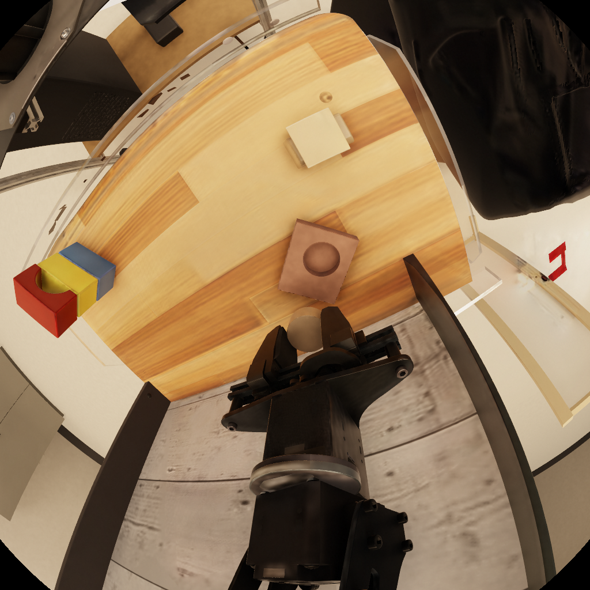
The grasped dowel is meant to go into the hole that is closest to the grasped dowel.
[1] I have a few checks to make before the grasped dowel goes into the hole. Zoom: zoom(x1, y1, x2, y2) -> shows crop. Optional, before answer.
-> zoom(200, 190, 370, 360)
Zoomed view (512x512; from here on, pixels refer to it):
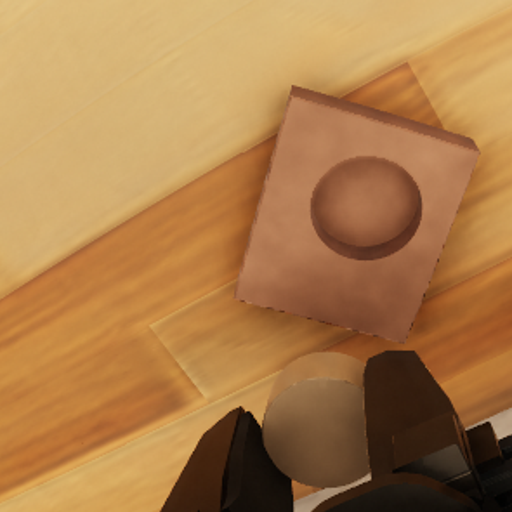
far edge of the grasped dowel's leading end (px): (330, 456)

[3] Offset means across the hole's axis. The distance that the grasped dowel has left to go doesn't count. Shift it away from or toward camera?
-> Toward
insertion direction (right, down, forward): [0.05, -0.49, 0.87]
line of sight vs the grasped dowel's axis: 26°
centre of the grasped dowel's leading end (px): (327, 405)
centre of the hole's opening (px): (366, 209)

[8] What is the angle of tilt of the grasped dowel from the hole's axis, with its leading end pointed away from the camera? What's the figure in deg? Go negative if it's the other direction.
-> 10

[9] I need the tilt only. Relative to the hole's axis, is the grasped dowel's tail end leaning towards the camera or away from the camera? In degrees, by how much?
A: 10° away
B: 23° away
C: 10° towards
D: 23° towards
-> C
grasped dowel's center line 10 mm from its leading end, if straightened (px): (327, 432)
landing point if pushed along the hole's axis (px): (328, 329)
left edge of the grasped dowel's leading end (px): (269, 406)

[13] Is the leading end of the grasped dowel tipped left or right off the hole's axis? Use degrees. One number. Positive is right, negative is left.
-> 2
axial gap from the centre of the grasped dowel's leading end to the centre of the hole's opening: 33.9 mm
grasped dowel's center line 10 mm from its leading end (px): (325, 425)
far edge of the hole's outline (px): (368, 260)
